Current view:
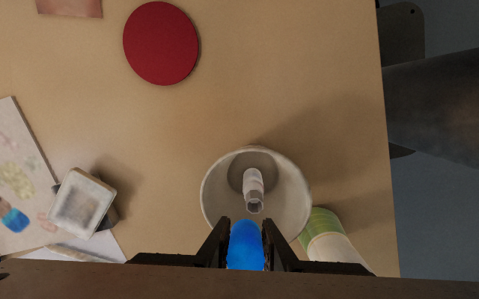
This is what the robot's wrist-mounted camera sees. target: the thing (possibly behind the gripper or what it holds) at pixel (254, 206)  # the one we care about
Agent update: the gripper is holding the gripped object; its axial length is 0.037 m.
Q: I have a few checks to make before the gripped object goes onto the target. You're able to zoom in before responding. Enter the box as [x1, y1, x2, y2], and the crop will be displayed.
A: [170, 159, 310, 299]
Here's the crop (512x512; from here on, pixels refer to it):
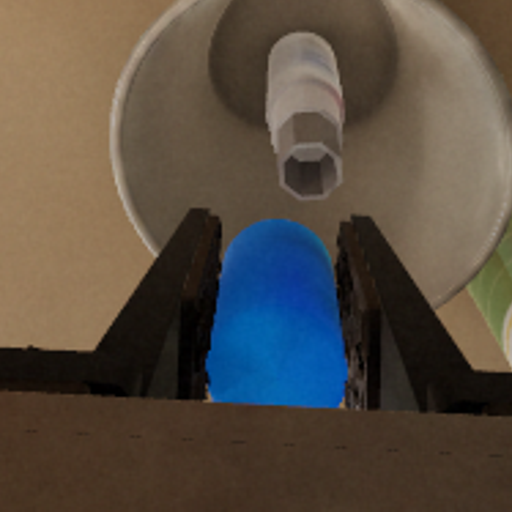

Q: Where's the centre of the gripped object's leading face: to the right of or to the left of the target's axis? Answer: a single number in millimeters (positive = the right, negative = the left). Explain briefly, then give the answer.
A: Leading end at [277, 272], target at [310, 172]
Gap along the axis ≈ 47.4 mm
Pushed straight on, it lands at [277, 161]
Its miss has a component of 32.6 px to the left
Scale that way ≈ 3.6 px/mm
Offset = 32.6 / 3.6 = 9.1 mm
So: -9.1

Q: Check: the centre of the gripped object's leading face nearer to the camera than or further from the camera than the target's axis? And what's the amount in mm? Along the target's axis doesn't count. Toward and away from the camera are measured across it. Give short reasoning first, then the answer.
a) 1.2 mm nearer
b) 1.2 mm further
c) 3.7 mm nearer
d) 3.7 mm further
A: Leading end at [277, 272], target at [310, 172]
Gap along the axis ≈ 47.4 mm
Pushed straight on, it lands at [277, 161]
Its miss has a component of 12.1 px nearer to the camera
Scale that way ≈ 3.23 px/mm
Offset = 12.1 / 3.23 = 3.7 mm
So: c

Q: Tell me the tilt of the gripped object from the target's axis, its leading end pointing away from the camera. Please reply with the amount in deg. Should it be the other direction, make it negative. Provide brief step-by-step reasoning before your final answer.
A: Leading end at [277, 272]
30 mm back along its center line: [276, 352]
If it were straight, that would be at [277, 382]
The difference has a component of 27.0 px nearer to the camera
At about 4.69 px/mm, that's 27.0 / 4.69 = 5.8 mm
Its tail end leans asin(5.8 / 30) = 11° that way, so its leading end points further from the camera
So: 11

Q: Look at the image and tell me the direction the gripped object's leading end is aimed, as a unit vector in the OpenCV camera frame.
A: [0.03, -0.06, 1.00]

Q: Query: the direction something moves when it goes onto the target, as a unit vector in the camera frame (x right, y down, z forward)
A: [0.03, -0.25, 0.97]
